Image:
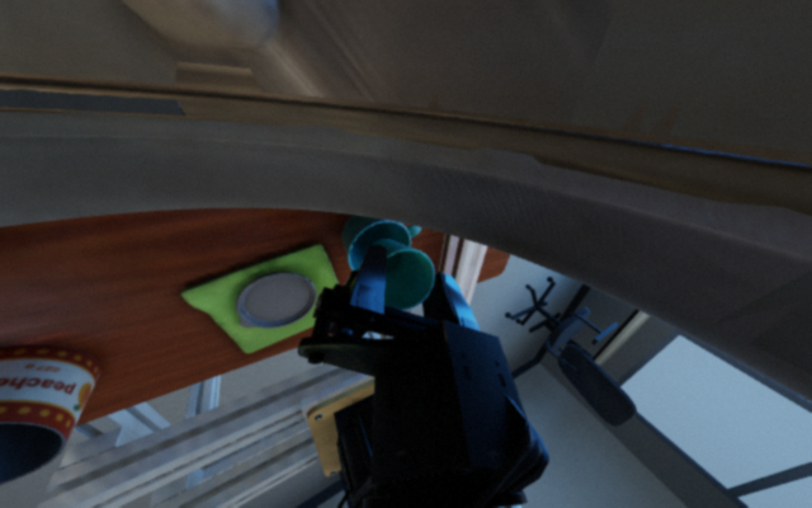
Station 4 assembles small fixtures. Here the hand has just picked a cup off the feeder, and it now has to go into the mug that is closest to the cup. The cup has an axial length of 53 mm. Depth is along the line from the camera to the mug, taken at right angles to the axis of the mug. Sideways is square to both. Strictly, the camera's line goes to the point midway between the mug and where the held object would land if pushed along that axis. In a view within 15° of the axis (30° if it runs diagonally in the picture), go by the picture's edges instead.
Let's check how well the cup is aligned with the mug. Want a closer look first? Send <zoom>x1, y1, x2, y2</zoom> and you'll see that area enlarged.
<zoom>350, 180, 500, 330</zoom>
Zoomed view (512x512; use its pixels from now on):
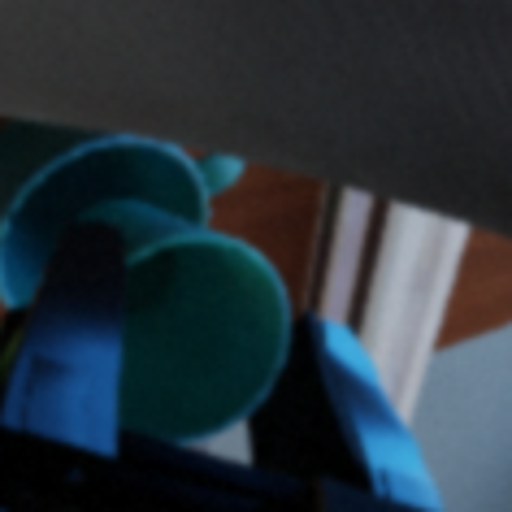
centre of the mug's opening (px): (107, 244)
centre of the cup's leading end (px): (118, 258)
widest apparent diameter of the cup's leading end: 125 px
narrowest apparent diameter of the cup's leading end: 115 px
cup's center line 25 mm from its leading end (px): (146, 293)
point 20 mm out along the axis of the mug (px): (142, 289)
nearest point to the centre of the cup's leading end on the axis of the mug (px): (119, 259)
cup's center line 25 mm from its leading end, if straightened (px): (165, 319)
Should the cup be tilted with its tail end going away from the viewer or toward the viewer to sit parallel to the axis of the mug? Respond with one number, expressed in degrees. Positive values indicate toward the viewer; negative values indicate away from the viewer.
-20.0
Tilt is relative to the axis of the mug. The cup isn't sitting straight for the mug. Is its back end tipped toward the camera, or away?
Toward
